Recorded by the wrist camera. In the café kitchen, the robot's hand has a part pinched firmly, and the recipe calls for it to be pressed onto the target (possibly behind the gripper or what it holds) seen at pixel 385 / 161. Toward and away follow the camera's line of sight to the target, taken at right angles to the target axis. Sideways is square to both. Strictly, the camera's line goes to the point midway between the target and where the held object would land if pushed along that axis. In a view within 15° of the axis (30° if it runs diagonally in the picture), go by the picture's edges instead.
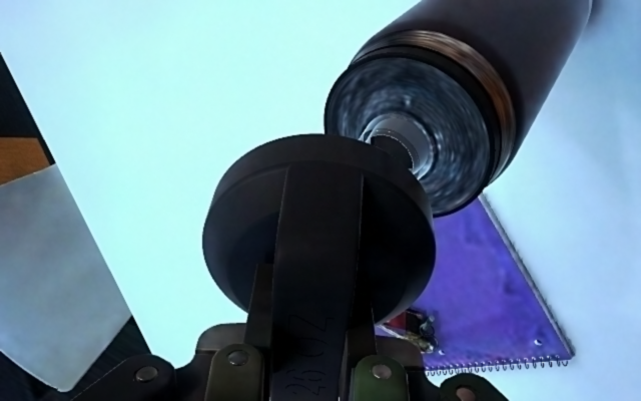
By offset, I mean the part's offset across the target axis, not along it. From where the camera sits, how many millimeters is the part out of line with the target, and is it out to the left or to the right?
1.7 mm, to the left
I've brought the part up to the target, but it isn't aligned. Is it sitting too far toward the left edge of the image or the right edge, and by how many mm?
The left edge, 1.7 mm
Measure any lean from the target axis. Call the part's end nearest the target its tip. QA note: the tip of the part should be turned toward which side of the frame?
Right
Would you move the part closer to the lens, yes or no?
Yes
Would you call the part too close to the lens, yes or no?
No
